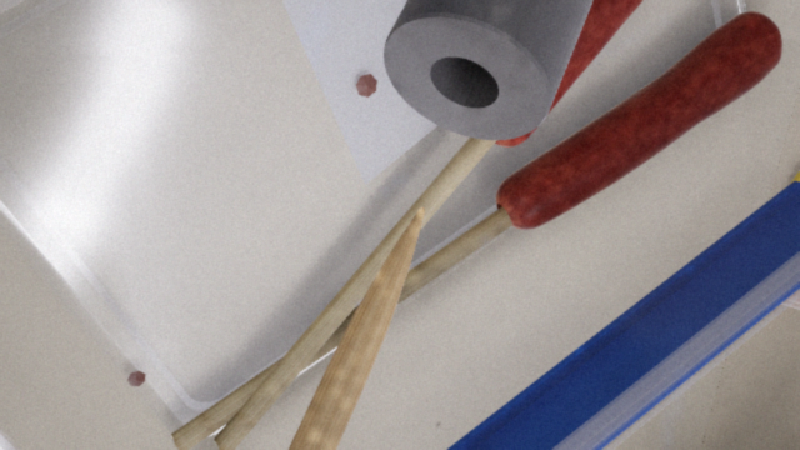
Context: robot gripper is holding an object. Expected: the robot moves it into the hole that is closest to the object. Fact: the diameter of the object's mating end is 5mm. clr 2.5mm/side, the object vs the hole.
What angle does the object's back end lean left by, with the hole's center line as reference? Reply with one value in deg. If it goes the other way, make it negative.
0

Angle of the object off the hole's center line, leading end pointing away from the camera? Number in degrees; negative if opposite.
0

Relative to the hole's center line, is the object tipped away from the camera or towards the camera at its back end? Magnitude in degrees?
0°

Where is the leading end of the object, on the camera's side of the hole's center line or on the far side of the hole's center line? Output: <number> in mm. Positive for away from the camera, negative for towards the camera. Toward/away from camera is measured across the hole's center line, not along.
4.6

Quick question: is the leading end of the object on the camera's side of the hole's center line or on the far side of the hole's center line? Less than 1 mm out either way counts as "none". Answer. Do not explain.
far side

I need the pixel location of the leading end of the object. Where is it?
[424, 205]

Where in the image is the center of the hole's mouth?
[464, 83]

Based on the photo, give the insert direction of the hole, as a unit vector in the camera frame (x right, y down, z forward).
[0.38, -0.81, 0.46]

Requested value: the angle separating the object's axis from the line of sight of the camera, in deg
61°

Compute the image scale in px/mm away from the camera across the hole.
4.5

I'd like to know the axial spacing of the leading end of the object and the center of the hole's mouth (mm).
17.6 mm

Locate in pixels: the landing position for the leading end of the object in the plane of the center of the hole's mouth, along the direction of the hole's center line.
[469, 107]

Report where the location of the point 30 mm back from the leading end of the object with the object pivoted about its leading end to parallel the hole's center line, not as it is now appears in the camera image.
[331, 407]
